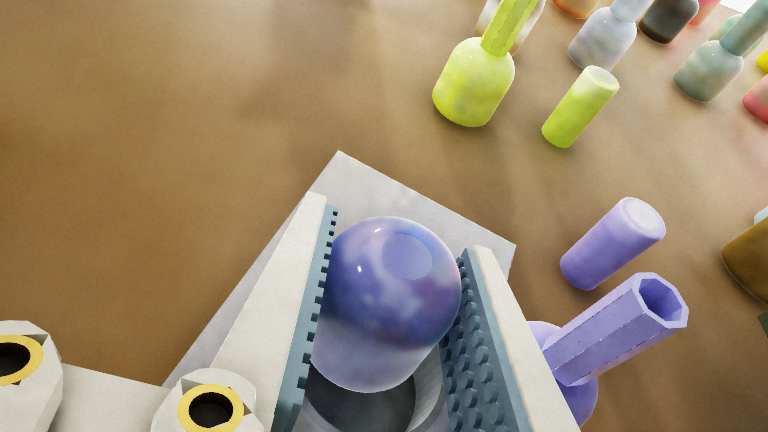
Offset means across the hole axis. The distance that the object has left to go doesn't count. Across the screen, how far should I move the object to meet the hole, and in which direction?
3.3 mm to the right
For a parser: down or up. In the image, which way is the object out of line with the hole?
up
